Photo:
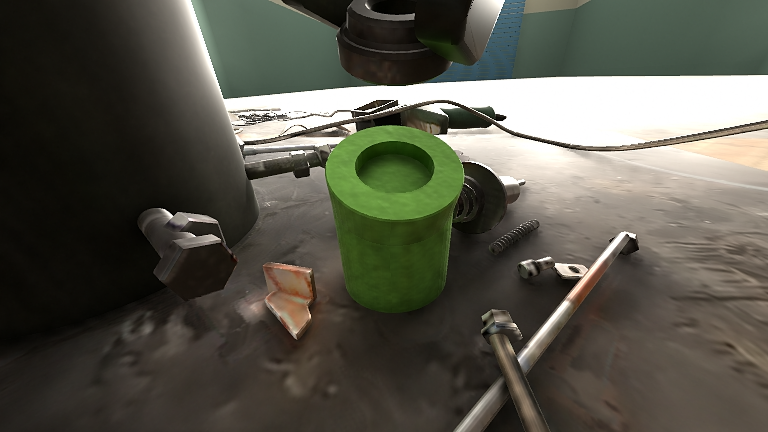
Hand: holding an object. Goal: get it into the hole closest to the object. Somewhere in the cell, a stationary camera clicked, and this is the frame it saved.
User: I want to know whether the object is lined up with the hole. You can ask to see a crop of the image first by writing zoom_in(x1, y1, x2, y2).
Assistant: zoom_in(190, 0, 510, 320)
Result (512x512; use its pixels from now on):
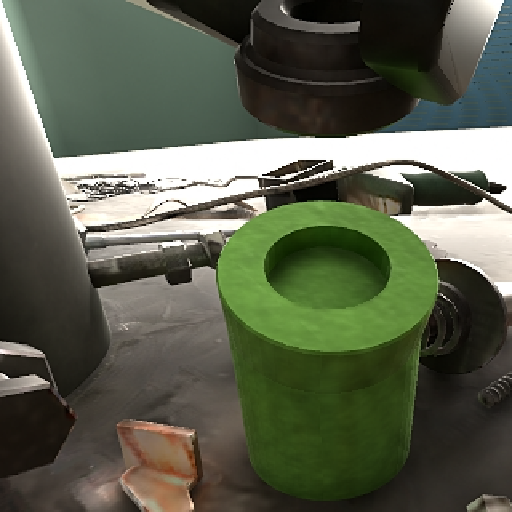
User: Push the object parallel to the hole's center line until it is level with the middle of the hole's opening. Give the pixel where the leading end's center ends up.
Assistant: (320, 260)
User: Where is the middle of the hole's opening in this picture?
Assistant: (327, 263)
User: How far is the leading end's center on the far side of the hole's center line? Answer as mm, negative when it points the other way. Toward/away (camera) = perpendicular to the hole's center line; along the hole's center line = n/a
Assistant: 0.7
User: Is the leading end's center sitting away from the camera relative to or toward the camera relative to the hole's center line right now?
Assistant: Away
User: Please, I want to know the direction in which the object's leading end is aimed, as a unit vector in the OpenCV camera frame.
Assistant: [0.01, 0.56, 0.83]
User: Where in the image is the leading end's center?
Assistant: (329, 95)
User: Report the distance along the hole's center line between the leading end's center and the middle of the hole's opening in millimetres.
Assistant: 30.8 mm
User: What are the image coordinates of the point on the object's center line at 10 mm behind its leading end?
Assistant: (332, 6)
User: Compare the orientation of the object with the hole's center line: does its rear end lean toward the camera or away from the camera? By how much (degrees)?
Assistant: Toward, 3°
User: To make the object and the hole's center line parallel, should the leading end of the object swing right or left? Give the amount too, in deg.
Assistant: Left, 1°
